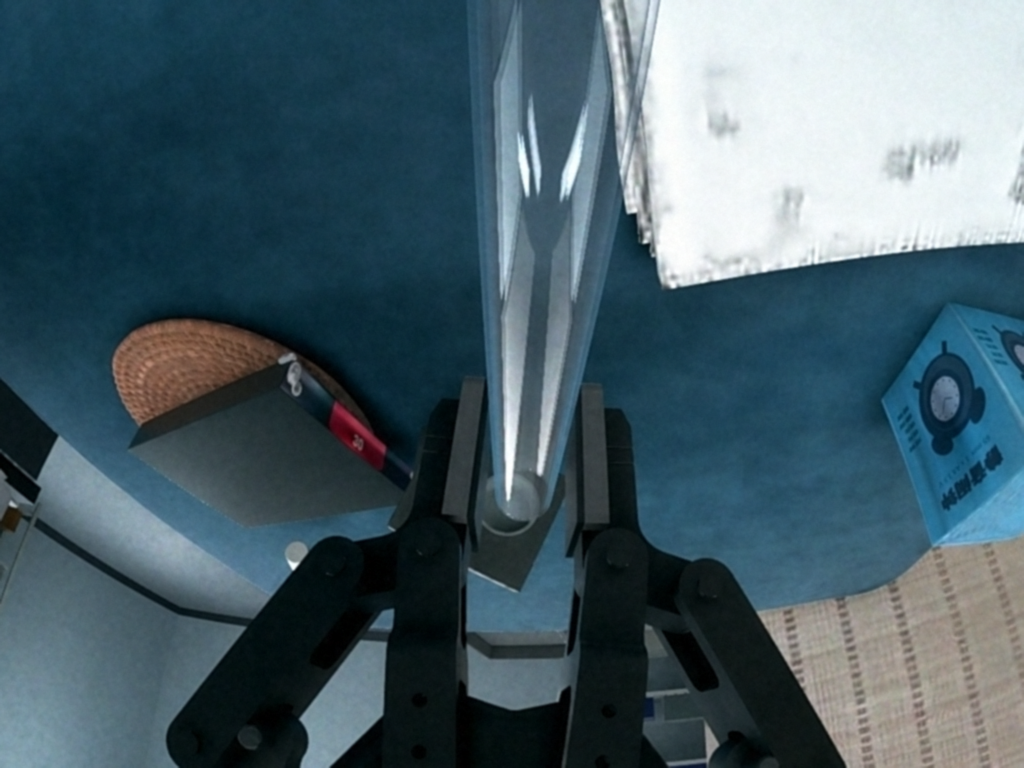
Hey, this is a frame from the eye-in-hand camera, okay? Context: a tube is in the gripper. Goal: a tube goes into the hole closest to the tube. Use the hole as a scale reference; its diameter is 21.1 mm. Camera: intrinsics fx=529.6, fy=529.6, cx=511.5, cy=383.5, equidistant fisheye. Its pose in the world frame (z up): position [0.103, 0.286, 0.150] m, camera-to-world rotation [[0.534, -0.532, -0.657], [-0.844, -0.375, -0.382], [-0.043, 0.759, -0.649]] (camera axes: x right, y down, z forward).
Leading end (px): [523, 494]
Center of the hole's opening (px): [507, 504]
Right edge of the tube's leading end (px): [551, 494]
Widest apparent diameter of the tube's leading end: 56 px
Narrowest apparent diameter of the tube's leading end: 53 px
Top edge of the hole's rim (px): [507, 475]
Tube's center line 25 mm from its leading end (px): [525, 470]
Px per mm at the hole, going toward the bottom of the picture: 2.7
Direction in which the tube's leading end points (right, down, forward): [-0.01, 0.49, 0.87]
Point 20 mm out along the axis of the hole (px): [510, 494]
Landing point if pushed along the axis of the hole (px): [521, 498]

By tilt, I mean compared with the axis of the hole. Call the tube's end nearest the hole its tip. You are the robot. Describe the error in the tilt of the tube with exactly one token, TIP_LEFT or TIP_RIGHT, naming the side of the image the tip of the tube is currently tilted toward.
TIP_RIGHT

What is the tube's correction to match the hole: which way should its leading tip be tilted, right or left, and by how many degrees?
Left, 3 degrees

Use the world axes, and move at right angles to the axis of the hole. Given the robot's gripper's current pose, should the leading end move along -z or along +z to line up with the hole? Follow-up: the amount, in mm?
+z, 2.3 mm

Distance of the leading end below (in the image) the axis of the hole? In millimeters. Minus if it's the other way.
-2.1

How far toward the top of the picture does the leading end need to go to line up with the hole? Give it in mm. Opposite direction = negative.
-2.1

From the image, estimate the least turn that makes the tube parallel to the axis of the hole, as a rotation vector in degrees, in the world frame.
[4, -6, -3]

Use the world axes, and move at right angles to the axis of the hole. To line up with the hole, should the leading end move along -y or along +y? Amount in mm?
+y, 4.1 mm

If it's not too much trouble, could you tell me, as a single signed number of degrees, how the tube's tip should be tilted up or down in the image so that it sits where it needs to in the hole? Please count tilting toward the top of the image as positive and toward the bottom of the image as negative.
+8°

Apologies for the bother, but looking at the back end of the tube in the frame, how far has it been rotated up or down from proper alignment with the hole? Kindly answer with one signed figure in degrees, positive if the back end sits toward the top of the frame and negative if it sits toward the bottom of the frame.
+8°
